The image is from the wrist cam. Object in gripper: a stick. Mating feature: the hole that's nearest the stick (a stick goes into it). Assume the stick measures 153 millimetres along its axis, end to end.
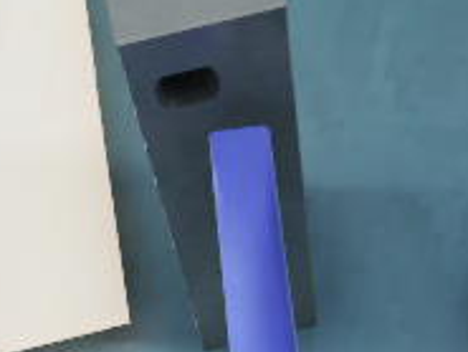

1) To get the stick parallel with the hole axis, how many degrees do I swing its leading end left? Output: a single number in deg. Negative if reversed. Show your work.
Leading end at (238, 130)
30 mm back along its center line: (260, 316)
If it were straight, that would be at (286, 306)
The difference has a component of 28.2 px left
At about 7.98 px/mm, that's 28.2 / 7.98 = 3.5 mm
Its rear end leans asin(3.5 / 30) = 7° that way, so its leading end points right
Answer: 7
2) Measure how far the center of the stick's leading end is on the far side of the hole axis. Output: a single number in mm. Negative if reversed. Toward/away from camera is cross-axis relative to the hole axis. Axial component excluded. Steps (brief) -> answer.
Leading end at (238, 130), hole at (187, 88)
Gap along the axis ≈ 7.3 mm
Pushed straight in, it lands at (228, 92)
Its miss has a component of 14.4 px farther from the camera
Scale that way ≈ 5.2 px/mm
Offset = 14.4 / 5.2 = 2.8 mm
Answer: 2.8
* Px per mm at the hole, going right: 7.2
